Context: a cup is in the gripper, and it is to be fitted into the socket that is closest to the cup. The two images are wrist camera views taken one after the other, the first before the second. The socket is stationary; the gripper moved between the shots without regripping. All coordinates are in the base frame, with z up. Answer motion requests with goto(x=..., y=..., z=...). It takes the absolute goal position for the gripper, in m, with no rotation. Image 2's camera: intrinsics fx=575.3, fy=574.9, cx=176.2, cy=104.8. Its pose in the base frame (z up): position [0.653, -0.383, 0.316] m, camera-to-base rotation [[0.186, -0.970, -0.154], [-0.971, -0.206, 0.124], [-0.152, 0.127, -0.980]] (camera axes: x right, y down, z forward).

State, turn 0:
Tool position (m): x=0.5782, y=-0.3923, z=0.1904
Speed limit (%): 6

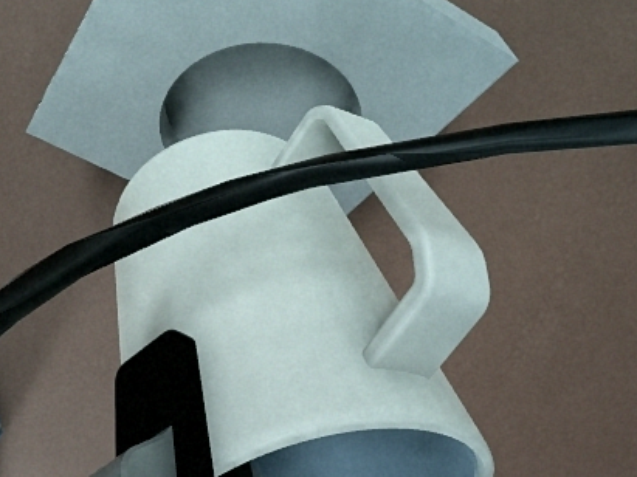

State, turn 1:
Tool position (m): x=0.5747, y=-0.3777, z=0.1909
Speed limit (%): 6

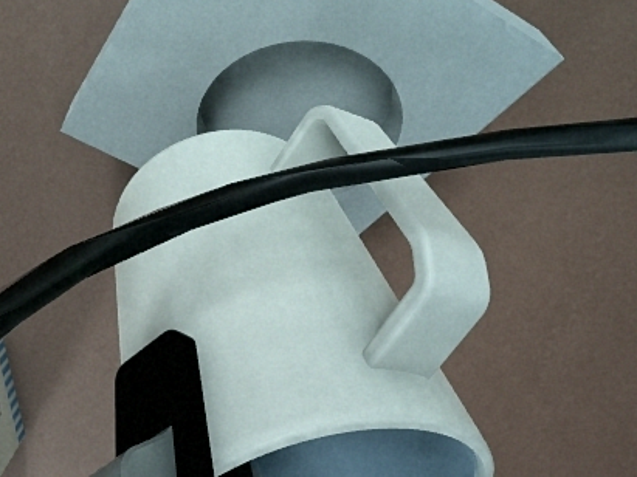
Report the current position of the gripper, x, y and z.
x=0.5747, y=-0.3777, z=0.1909

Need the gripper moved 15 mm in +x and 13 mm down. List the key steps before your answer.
Now at x=0.5747, y=-0.3777, z=0.1909
Move by x=0.0150, y=0.0000, z=-0.0130
x: 0.5747 + 0.0150 = 0.5897
y: -0.3777 + 0.0000 = -0.3777
z: 0.1909 - 0.0130 = 0.1779
=> goto(x=0.5897, y=-0.3777, z=0.1779)

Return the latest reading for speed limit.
6%
